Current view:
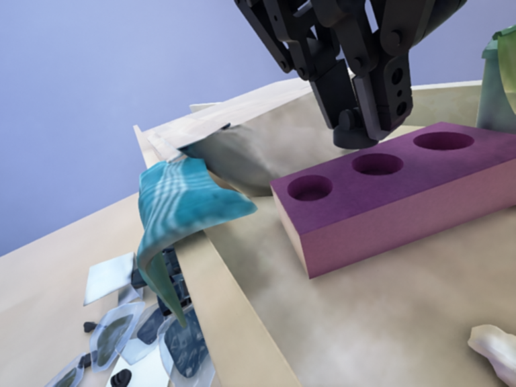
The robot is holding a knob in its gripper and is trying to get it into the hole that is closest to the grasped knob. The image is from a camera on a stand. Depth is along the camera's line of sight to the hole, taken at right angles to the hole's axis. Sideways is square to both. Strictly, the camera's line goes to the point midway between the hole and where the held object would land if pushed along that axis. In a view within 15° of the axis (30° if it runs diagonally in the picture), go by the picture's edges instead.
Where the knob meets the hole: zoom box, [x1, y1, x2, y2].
[300, 80, 430, 210]
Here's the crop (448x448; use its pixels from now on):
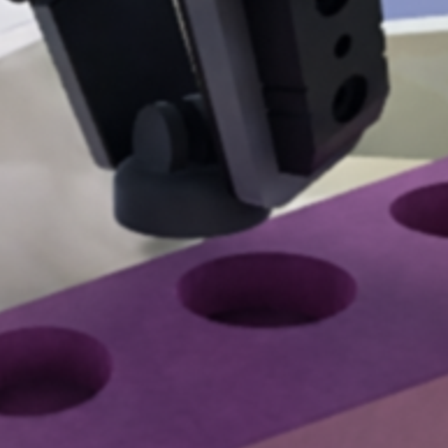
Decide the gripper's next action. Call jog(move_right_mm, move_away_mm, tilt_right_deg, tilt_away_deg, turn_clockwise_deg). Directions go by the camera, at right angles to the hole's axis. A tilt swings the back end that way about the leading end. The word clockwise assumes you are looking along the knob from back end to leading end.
jog(11.7, -7.2, -4, -3, 0)
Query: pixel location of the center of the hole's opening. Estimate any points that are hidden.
(260, 287)
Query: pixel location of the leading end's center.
(188, 213)
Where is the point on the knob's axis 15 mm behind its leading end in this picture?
(192, 131)
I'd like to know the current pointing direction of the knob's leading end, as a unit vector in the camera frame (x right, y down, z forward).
[0.19, 0.84, 0.50]
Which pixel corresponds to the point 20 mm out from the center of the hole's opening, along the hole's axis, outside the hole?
(263, 180)
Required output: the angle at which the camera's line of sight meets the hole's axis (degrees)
62.0
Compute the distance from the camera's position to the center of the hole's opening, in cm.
14.8 cm
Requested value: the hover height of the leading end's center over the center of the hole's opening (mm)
12.6
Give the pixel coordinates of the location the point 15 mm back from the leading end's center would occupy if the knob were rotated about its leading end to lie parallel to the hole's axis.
(186, 133)
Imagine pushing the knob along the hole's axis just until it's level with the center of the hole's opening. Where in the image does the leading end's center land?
(190, 274)
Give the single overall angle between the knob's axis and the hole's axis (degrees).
5.0
